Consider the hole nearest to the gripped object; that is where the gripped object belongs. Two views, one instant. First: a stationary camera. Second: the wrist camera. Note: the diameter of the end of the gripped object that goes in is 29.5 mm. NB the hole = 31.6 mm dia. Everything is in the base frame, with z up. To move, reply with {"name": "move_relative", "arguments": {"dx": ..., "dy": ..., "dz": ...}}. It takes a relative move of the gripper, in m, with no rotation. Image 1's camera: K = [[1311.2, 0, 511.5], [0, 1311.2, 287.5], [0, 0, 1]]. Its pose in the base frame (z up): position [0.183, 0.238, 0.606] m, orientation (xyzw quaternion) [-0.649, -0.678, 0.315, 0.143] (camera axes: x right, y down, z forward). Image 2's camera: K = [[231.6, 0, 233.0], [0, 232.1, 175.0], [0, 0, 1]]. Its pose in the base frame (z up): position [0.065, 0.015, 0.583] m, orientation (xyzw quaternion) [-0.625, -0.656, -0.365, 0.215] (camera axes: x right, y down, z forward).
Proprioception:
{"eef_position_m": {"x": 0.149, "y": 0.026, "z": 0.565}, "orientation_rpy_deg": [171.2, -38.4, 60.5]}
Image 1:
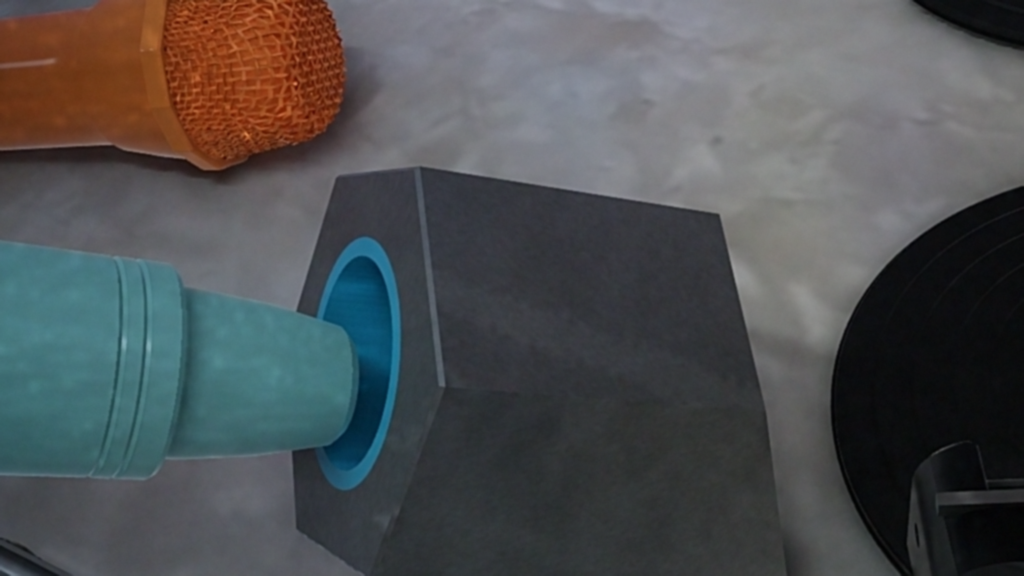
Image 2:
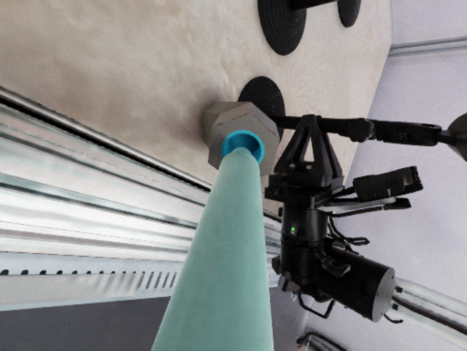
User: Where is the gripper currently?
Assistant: {"x": 0.149, "y": 0.026, "z": 0.565}
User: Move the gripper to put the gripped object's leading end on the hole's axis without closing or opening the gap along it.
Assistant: {"name": "move_relative", "arguments": {"dx": -0.004, "dy": -0.001, "dz": 0.001}}
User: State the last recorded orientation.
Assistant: [171.2, -38.4, 60.5]
